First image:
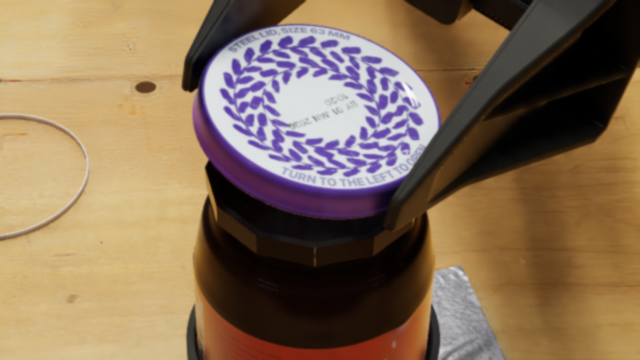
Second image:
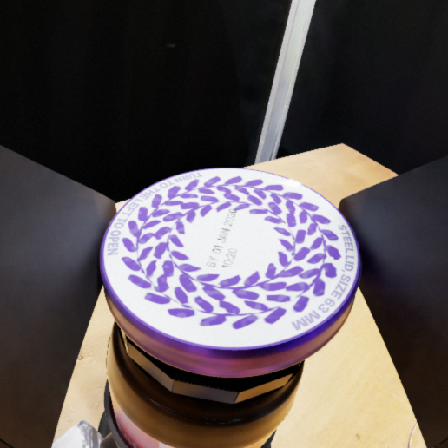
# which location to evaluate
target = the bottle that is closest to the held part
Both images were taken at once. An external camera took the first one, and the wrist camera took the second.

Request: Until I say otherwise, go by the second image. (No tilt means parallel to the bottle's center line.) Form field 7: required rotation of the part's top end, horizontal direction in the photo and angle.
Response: Right, 8.7°
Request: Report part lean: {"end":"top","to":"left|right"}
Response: {"end":"top","to":"left"}
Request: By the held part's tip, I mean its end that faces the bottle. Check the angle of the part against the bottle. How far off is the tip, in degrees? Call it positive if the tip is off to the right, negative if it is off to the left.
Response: +8.7°
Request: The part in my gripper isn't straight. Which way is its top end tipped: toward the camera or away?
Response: Toward the camera.
